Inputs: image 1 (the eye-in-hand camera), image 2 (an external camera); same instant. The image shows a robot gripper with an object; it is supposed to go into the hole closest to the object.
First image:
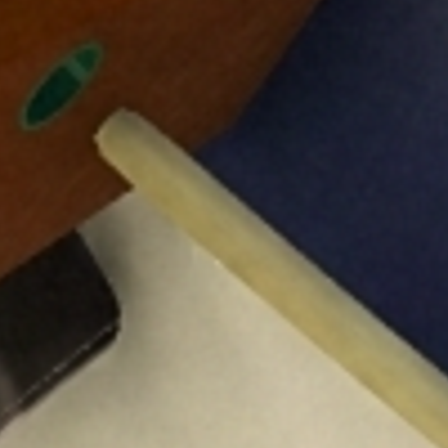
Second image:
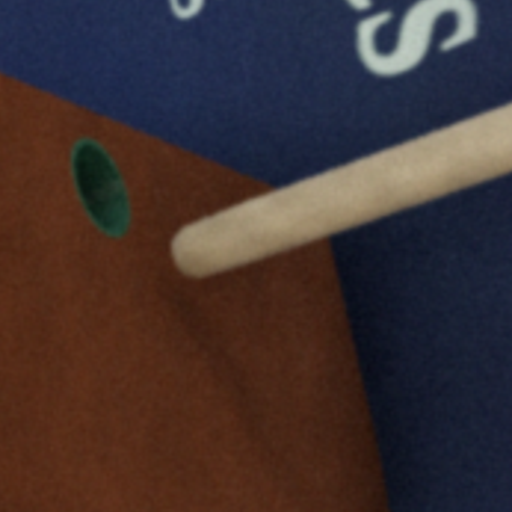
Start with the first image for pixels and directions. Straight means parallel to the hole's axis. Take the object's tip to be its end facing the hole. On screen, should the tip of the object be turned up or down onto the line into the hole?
up
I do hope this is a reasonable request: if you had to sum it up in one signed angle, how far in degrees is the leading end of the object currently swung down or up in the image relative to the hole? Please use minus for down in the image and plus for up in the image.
-3°
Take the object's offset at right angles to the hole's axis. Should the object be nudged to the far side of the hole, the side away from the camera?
No
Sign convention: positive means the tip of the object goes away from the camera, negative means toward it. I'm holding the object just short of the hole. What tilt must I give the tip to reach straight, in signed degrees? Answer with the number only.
3
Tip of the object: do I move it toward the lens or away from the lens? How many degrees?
Away from the lens, 3°
